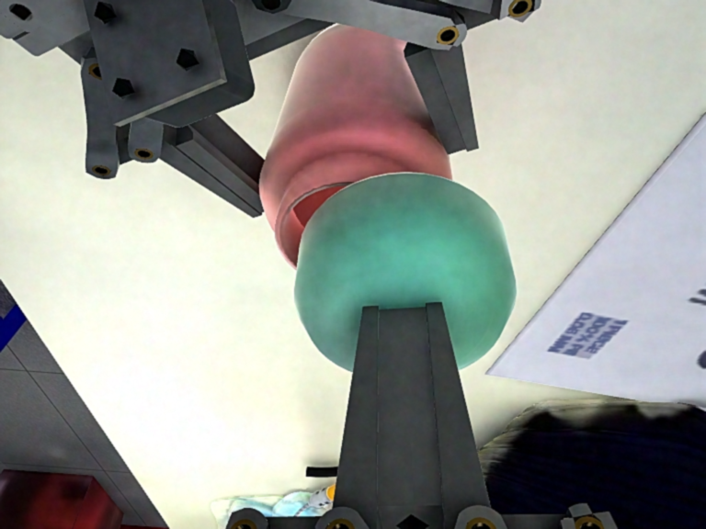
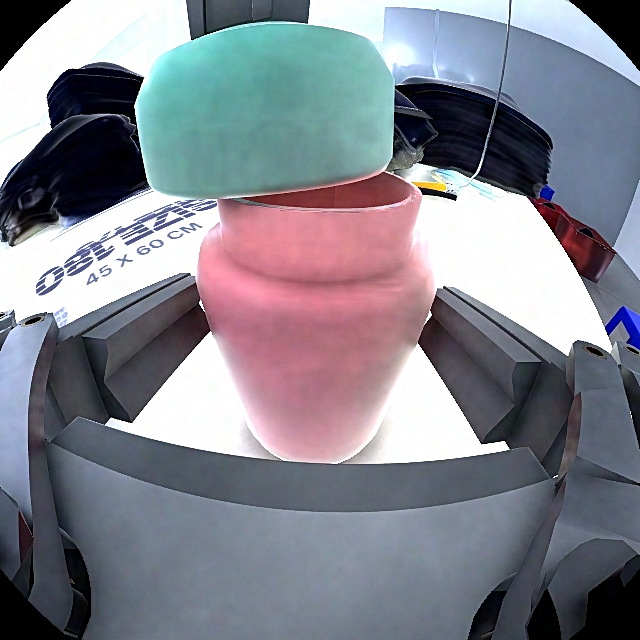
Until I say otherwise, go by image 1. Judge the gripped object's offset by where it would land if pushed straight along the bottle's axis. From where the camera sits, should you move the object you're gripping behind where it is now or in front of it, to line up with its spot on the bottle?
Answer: In front
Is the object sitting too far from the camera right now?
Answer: Yes
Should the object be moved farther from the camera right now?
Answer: No
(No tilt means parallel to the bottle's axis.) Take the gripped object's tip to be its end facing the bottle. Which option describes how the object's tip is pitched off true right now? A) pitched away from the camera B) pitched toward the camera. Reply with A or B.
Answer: A
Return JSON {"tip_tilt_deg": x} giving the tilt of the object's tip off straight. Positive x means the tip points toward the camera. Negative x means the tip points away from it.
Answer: {"tip_tilt_deg": -4}
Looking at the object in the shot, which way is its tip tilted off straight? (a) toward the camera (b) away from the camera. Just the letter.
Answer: b
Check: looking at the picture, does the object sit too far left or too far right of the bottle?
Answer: Too far right
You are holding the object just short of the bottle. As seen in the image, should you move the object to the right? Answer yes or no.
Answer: No
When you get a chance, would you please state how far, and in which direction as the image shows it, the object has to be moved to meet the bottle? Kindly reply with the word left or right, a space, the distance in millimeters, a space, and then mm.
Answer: left 18.4 mm
